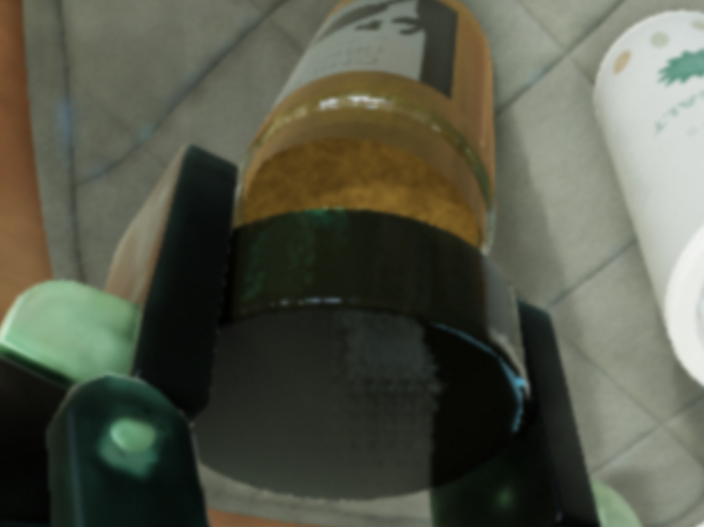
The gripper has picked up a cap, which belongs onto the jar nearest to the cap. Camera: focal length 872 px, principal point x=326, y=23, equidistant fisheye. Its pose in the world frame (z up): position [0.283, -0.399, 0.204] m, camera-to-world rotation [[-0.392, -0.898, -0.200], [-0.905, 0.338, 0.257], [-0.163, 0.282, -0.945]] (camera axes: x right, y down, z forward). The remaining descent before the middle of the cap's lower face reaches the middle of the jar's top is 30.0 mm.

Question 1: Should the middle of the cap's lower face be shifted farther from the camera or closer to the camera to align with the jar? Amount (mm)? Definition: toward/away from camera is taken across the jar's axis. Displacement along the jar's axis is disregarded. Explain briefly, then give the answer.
Leading end at x=341, y=330, jar at x=358, y=230
Gap along the axis ≈ 30.0 mm
Pushed straight on, it lands at x=370, y=216
Its miss has a component of 16.8 px closer to the camera
Scale that way ≈ 5.5 px/mm
Offset = 16.8 / 5.5 = 3.1 mm
So: Farther, 3.1 mm
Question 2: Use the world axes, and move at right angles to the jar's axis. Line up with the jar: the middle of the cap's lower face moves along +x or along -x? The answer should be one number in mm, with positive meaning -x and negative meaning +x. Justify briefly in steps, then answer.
Move right ≈ -1.2 mm, along [-0.57, -0.82, 0.00]
Move farther from the camera ≈ 3.1 mm, along [-0.82, 0.57, 0.00]
x: -1.2 × -0.57 + 3.1 × -0.82 = -1.9 mm
So: 1.9
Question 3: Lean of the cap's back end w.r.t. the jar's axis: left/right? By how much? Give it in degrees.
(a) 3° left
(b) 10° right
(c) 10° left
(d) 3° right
b
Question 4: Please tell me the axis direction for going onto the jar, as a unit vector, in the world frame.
[0.00, 0.00, -1.00]
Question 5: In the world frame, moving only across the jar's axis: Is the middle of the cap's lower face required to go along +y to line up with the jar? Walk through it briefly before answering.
Move right ≈ -1.2 mm, along [-0.57, -0.82, 0.00]
Move farther from the camera ≈ 3.1 mm, along [-0.82, 0.57, 0.00]
y: -1.2 × -0.82 + 3.1 × 0.57 = 2.8 mm
So: Yes
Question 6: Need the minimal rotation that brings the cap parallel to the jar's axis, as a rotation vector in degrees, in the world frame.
[0, 17, 0]
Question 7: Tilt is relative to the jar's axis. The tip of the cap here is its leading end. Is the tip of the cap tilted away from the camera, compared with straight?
No
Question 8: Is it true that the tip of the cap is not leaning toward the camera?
No
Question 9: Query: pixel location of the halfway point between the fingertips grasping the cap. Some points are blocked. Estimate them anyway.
x=336, y=279
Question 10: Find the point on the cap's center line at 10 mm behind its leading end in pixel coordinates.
x=339, y=396
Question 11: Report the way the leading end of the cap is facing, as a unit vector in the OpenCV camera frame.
[0.04, -0.53, 0.85]
